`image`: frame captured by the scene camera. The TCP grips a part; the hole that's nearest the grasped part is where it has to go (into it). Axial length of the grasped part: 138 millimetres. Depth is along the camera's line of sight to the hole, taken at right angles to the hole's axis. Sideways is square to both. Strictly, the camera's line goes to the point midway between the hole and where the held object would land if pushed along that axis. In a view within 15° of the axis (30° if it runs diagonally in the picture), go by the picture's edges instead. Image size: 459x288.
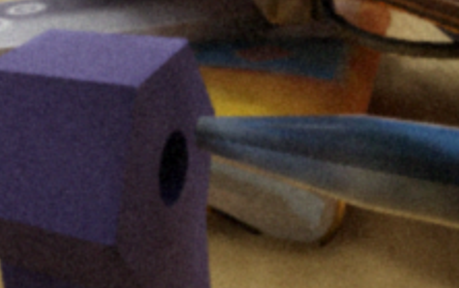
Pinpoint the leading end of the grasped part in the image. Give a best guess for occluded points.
(199, 132)

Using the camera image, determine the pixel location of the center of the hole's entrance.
(174, 167)

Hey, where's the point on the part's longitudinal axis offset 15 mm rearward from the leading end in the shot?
(321, 151)

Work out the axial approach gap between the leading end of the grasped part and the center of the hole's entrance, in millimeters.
2.5

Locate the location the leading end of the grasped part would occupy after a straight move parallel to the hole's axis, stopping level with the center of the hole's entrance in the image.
(181, 129)

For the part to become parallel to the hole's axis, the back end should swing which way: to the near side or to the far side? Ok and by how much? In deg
1° to the near side

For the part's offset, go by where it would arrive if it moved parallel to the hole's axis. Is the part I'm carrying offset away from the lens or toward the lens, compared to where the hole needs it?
It's offset away from the lens.

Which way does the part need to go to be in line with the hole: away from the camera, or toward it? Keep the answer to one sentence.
It needs to go toward the camera.

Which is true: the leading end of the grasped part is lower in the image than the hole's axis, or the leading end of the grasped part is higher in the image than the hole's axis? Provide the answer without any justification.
Higher
